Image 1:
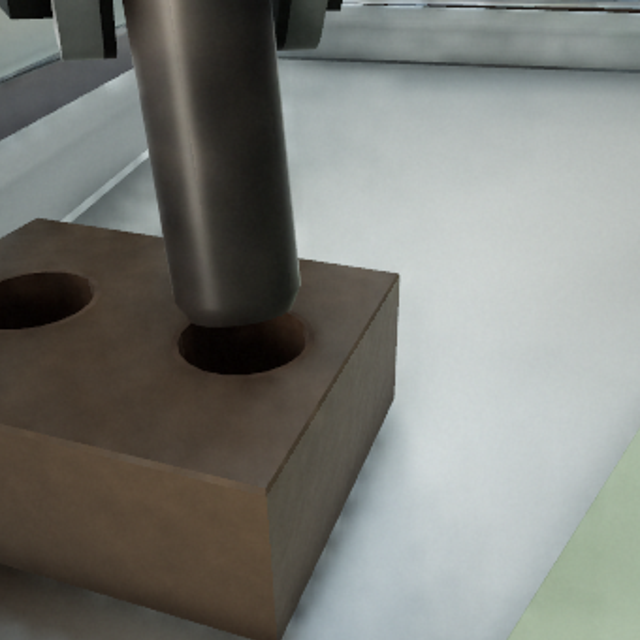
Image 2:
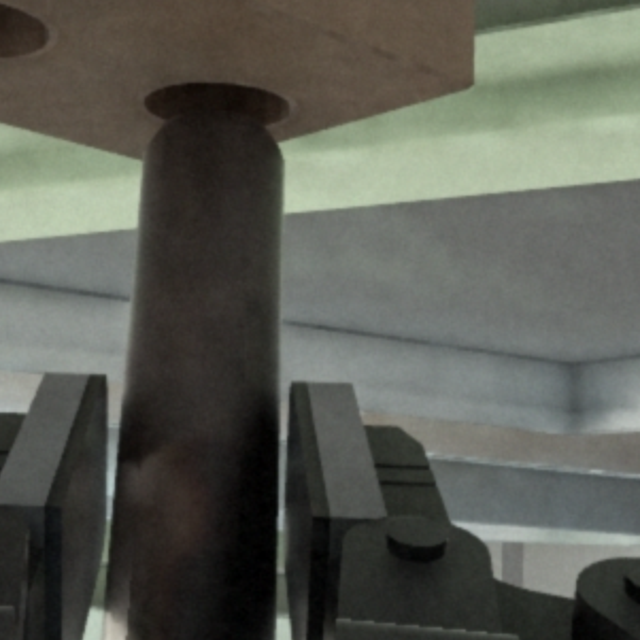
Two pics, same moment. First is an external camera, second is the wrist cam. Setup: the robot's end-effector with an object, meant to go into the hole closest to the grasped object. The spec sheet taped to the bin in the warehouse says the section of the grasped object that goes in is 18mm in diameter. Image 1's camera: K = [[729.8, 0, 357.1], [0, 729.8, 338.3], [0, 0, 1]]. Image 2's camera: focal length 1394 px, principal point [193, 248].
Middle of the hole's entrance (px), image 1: [243, 338]
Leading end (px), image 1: [240, 311]
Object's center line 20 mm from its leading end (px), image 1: [221, 169]
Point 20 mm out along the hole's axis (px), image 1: [233, 209]
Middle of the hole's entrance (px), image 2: [217, 107]
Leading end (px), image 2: [214, 141]
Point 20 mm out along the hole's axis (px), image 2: [209, 259]
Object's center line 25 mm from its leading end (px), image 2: [205, 320]
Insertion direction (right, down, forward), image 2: [0.05, -0.98, 0.21]
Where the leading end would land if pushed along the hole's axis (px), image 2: [216, 107]
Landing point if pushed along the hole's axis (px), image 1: [242, 338]
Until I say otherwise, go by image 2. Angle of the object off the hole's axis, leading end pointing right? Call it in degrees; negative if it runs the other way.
0
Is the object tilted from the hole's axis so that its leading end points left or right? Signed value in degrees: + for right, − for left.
0
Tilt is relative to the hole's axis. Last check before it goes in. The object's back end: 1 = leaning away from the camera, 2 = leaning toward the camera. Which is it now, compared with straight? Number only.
2
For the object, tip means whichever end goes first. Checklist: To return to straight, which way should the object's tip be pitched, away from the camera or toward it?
The tip should be pitched 15° toward the camera.
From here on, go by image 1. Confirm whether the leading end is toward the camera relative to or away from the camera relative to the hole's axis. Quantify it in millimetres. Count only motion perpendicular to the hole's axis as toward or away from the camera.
0 mm
